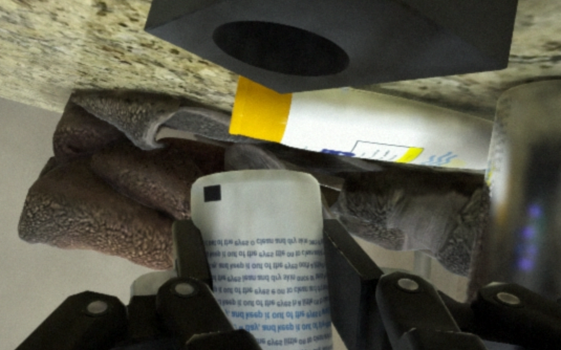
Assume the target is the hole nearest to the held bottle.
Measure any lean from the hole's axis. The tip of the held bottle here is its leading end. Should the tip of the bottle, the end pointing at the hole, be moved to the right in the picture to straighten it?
Yes
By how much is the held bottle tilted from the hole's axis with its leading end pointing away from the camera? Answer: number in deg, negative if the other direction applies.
1
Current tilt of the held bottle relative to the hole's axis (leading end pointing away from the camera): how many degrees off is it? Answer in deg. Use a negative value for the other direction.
1
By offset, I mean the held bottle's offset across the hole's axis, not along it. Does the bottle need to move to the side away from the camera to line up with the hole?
No
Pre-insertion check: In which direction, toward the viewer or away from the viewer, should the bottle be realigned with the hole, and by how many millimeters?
Toward the viewer, 11.7 mm
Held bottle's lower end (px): (253, 177)
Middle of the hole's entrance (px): (278, 51)
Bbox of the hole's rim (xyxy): [212, 20, 349, 76]
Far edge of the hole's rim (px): (273, 71)
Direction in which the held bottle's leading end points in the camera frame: [-0.01, -0.97, 0.25]
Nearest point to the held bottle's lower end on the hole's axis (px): (248, 170)
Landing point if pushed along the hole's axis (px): (281, 65)
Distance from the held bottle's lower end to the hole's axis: 11.8 mm
